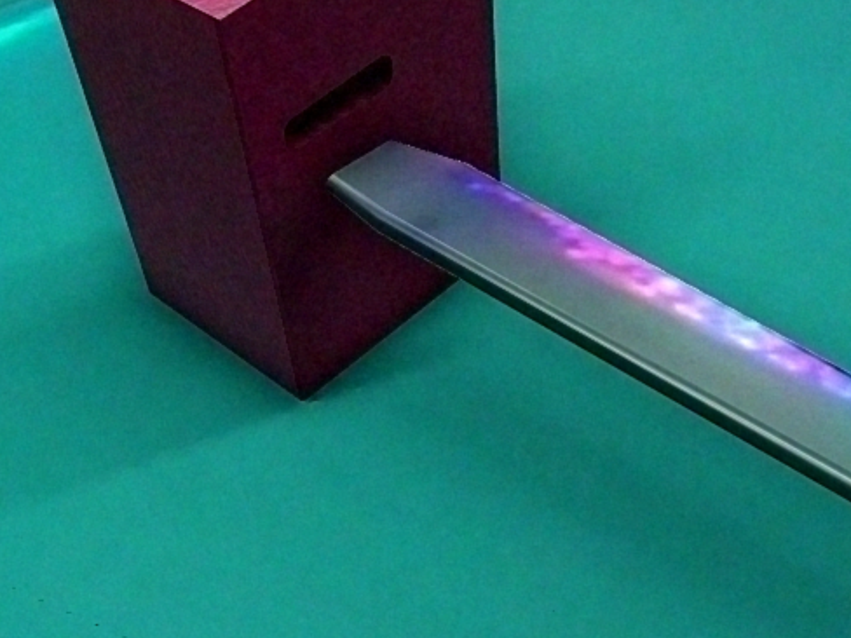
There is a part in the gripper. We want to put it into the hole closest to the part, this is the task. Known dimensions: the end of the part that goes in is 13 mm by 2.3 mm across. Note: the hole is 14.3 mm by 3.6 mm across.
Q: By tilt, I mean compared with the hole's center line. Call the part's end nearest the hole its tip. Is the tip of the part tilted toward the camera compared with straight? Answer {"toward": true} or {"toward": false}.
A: {"toward": true}
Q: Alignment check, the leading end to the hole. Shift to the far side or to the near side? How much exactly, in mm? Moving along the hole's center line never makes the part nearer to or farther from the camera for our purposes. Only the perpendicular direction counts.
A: Near side, 3.7 mm
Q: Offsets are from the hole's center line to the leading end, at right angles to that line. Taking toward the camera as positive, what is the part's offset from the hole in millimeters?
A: -3.7 mm
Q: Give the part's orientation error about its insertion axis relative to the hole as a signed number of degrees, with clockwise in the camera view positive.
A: 10°
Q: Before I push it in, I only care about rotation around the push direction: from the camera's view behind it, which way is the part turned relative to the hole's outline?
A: Clockwise
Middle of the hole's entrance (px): (339, 103)
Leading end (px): (360, 164)
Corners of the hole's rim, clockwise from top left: (282, 125), (390, 50), (393, 81), (288, 156)
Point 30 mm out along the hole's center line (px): (583, 227)
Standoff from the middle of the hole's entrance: 2.8 mm
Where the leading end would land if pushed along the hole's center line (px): (341, 154)
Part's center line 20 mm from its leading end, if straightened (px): (513, 247)
